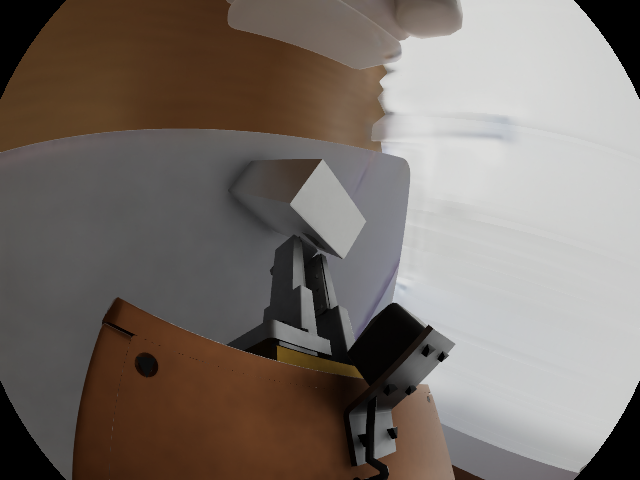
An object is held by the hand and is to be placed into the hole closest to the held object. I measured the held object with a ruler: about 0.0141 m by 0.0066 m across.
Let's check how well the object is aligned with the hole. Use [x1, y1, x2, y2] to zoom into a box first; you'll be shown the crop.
[270, 200, 370, 300]
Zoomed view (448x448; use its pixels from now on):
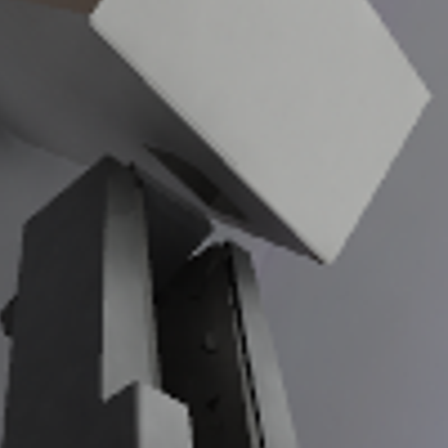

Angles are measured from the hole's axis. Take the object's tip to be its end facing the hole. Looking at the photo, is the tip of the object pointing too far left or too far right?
It's pointing too far right.

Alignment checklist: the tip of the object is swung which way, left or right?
right

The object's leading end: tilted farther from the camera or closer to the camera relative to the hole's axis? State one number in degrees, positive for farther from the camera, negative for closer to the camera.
-21

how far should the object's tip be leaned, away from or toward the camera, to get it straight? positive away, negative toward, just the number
+21°

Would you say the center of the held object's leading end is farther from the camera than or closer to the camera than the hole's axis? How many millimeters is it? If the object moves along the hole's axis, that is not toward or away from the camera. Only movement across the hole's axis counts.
Hard to tell from this view: probably between 9.0 mm closer and 4.0 mm farther. I'd look again from closer, or from another side.

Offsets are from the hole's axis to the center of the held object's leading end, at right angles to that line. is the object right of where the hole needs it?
no

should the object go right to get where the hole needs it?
yes
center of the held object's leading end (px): (176, 199)
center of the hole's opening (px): (200, 185)
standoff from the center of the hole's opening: 3.7 mm
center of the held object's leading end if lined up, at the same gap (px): (185, 208)
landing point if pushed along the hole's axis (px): (190, 176)
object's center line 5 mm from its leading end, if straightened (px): (155, 230)
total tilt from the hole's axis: 23°
